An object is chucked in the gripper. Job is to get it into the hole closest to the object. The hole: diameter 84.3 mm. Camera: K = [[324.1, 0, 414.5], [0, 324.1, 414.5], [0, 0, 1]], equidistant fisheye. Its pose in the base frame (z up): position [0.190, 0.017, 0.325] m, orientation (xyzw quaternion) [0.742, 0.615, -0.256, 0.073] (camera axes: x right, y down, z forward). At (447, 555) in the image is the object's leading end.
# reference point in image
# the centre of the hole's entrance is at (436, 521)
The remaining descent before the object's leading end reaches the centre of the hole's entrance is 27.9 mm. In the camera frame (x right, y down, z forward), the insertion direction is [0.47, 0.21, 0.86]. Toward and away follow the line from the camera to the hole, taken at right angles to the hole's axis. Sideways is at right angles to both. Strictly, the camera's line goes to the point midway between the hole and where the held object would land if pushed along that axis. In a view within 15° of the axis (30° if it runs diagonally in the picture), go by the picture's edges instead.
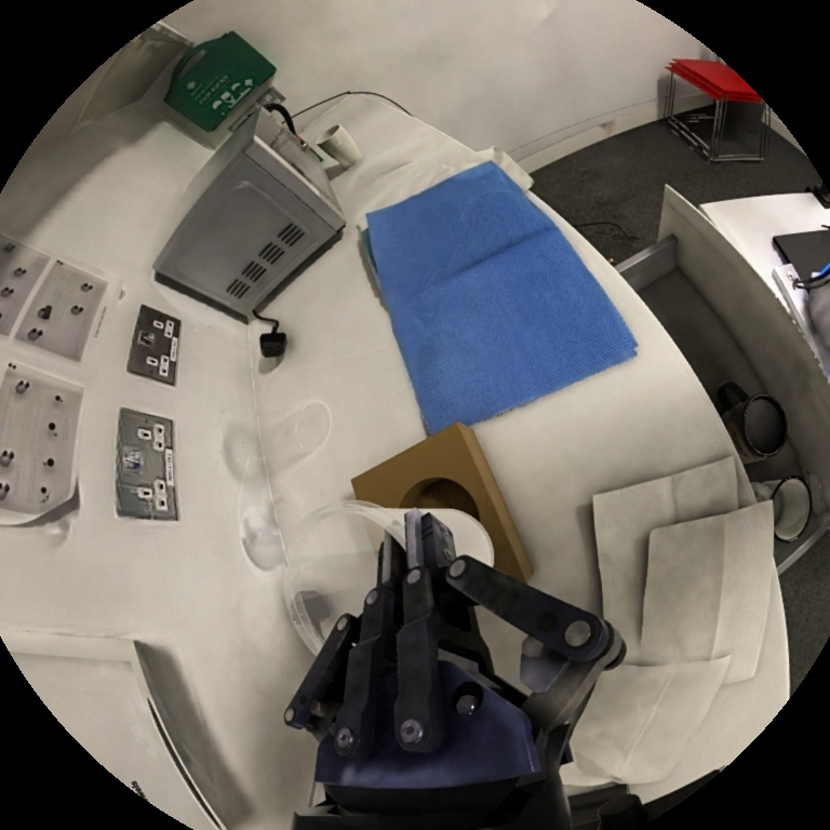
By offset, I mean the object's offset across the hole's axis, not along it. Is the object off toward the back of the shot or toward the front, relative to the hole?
Toward the front
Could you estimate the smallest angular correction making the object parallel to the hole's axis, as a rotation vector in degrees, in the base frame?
[0, -1, 0]
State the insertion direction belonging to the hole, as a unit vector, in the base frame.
[0.00, 0.00, -1.00]
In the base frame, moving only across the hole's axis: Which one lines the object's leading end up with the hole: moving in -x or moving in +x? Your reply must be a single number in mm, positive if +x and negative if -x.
-27.9
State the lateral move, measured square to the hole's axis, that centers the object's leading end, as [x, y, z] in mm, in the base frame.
[-27.9, -19.7, 0.0]
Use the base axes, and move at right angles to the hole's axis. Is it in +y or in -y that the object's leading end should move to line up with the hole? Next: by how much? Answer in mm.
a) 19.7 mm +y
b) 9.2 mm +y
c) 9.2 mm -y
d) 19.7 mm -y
d
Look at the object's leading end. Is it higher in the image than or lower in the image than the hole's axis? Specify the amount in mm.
Lower, 31.6 mm
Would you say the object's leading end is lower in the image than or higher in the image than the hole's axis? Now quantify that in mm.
Lower, 31.6 mm
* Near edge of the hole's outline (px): (477, 506)
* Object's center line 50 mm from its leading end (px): (419, 568)
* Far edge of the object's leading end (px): (408, 566)
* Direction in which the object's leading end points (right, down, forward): [0.47, 0.20, 0.86]
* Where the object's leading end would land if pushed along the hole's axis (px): (459, 549)
